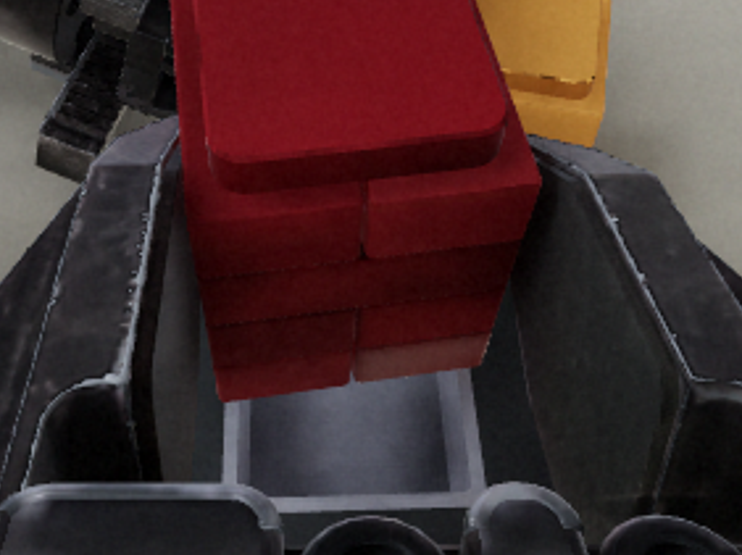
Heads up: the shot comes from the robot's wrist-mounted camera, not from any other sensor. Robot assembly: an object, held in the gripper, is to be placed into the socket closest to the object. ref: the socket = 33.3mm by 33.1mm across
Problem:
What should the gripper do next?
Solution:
Turn the object 7.1° clockwise, as seen from its back end. Move the object 2.6 mm to the right and 2.8 mm toward the viewer. Then guide it straight in.
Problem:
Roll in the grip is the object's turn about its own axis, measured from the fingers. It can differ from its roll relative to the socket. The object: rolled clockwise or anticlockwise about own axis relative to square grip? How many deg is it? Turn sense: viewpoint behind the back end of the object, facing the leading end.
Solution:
Anticlockwise, 8.1°
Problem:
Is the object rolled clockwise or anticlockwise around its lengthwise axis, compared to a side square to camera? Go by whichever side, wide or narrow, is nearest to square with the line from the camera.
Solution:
Anticlockwise
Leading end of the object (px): (331, 271)
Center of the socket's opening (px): (348, 384)
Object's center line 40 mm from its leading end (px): (340, 59)
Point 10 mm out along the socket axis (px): (349, 355)
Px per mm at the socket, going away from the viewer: 6.2
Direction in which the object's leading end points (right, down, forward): [0.00, 0.63, 0.78]
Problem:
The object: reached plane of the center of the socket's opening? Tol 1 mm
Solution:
No
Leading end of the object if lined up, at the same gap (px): (351, 290)
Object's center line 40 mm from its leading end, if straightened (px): (331, 60)
